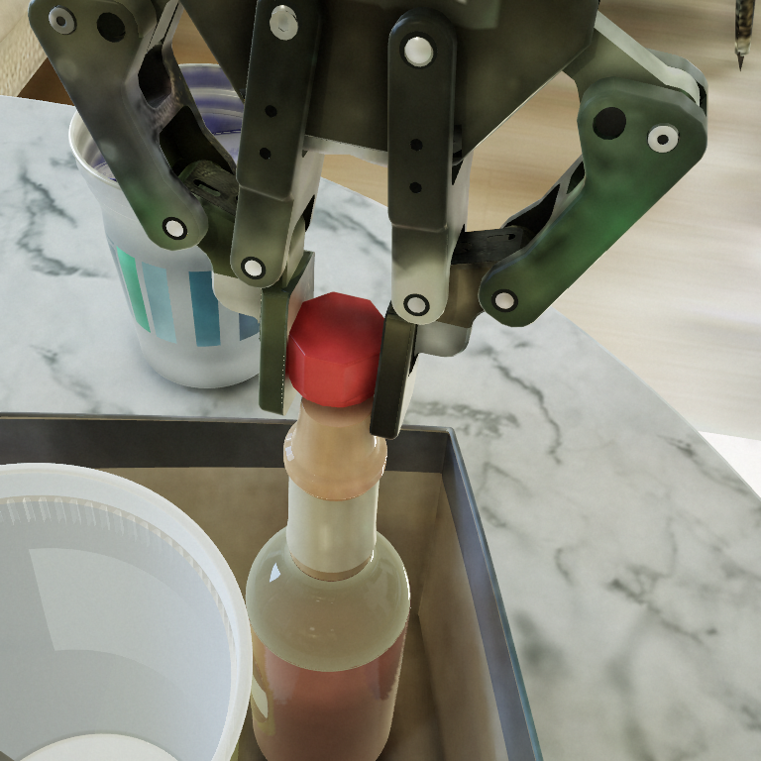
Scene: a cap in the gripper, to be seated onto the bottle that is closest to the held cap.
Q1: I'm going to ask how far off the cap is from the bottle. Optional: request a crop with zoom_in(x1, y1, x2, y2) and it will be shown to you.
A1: zoom_in(270, 290, 430, 450)
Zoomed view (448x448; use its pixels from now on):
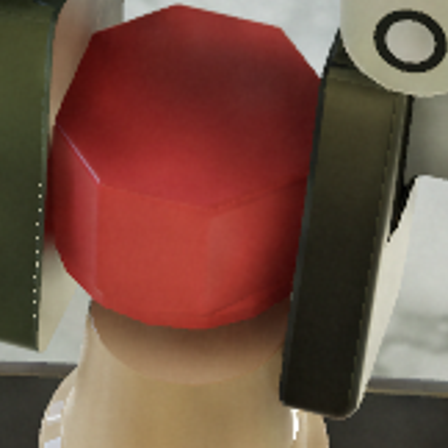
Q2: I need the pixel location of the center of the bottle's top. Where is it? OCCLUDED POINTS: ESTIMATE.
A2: (191, 307)
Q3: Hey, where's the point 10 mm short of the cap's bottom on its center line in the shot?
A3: (190, 144)
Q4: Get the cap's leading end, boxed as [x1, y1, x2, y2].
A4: [52, 127, 320, 328]
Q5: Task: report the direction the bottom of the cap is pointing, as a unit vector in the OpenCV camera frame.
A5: [-0.07, 0.67, 0.74]
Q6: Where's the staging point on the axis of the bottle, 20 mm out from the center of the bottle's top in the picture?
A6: (200, 142)
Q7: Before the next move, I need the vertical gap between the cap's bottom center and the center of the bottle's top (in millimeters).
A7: 2.3
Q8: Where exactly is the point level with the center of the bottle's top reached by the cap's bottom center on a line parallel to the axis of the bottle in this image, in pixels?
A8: (185, 242)
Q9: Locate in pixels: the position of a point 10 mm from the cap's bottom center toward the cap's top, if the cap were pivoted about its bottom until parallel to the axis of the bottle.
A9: (190, 143)
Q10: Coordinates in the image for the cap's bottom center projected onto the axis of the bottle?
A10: (192, 289)
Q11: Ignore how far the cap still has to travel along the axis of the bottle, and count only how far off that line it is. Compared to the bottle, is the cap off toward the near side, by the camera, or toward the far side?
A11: Toward the far side, 7.5 mm.
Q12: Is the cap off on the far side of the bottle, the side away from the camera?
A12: Yes
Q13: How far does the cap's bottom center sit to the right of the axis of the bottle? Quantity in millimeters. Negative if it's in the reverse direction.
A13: -0.8
